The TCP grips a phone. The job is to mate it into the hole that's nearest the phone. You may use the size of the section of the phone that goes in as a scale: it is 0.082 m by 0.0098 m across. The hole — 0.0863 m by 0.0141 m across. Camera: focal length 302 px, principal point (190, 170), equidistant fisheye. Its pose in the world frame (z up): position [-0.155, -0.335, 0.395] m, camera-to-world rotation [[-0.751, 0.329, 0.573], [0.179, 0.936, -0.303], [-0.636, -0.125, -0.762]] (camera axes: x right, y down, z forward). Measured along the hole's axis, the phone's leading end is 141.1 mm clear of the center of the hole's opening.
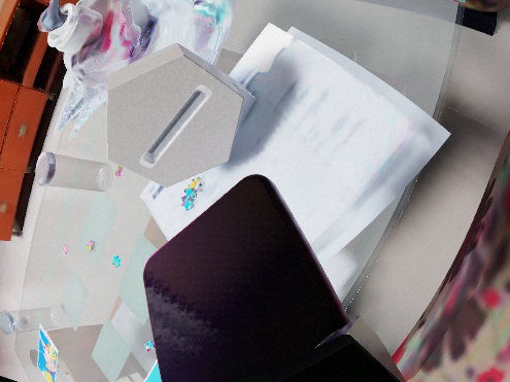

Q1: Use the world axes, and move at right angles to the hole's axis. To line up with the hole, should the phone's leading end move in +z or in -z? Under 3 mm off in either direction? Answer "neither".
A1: -z

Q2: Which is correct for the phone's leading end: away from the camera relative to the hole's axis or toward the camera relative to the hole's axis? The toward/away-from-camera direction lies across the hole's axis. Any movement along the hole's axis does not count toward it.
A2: Toward

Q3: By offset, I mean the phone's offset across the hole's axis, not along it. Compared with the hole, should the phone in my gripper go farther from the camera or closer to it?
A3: It should go farther from the camera.

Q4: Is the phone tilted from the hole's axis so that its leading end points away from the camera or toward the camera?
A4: Toward

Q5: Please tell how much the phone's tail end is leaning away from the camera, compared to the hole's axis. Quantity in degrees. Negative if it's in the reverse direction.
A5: 4

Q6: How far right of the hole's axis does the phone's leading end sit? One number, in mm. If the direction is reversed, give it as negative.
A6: -0.4

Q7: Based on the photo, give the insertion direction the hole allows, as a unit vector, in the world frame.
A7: [0.38, -0.83, -0.41]

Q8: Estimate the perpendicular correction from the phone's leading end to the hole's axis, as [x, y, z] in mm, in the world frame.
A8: [13.7, 16.6, -21.1]

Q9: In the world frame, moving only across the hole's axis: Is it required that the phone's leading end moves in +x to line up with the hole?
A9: Yes

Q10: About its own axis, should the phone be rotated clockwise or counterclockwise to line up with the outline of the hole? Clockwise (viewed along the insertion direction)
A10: Counterclockwise

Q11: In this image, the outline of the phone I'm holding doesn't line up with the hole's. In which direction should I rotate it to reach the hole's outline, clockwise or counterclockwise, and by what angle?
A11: Counterclockwise, 5°.

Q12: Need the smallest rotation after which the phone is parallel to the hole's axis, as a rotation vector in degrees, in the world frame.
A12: [4, 1, 1]

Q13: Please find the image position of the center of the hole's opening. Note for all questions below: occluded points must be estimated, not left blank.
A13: (173, 128)

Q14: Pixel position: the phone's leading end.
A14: (197, 221)

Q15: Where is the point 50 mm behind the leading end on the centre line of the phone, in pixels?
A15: (228, 318)

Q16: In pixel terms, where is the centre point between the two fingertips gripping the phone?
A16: (235, 376)

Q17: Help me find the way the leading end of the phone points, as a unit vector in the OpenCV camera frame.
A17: [-0.22, -0.64, 0.73]

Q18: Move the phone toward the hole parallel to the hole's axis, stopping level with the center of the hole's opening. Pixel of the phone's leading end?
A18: (165, 99)

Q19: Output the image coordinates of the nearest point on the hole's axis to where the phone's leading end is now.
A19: (208, 256)
